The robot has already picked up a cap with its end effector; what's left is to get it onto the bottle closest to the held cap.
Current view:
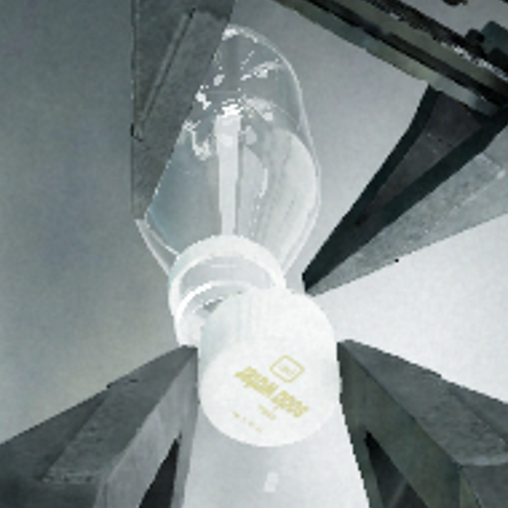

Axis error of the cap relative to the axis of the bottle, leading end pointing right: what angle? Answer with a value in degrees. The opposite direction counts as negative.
1
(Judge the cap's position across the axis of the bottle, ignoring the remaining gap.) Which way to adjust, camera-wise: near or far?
Far.
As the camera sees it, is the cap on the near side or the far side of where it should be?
the near side
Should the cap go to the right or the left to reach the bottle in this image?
The left
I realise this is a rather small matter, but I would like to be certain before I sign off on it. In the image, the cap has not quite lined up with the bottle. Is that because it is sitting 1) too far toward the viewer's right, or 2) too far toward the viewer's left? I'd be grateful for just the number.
1
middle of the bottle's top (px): (226, 335)
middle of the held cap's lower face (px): (266, 343)
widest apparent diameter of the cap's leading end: 135 px
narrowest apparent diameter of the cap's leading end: 110 px
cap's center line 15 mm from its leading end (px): (268, 384)
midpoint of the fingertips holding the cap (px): (267, 349)
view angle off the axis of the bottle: 36 degrees
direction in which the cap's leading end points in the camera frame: [0.01, -0.53, 0.85]
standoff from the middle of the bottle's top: 15 mm
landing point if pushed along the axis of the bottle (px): (263, 307)
